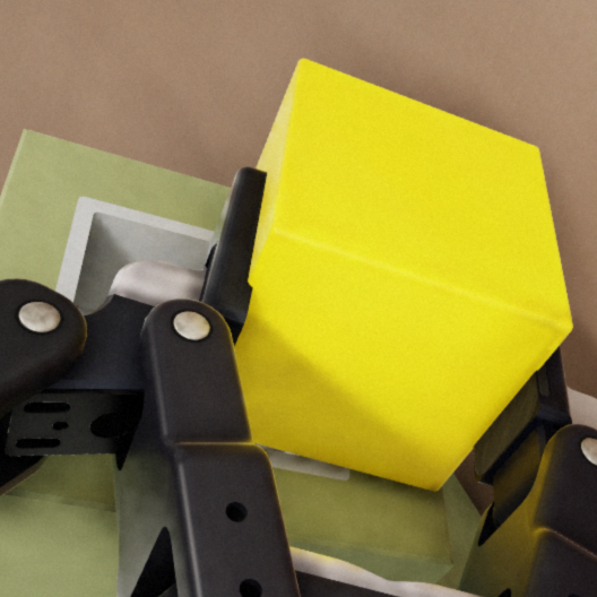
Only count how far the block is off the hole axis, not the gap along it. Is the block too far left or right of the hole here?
right
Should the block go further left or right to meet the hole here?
left
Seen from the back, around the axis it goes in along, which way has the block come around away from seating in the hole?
Clockwise
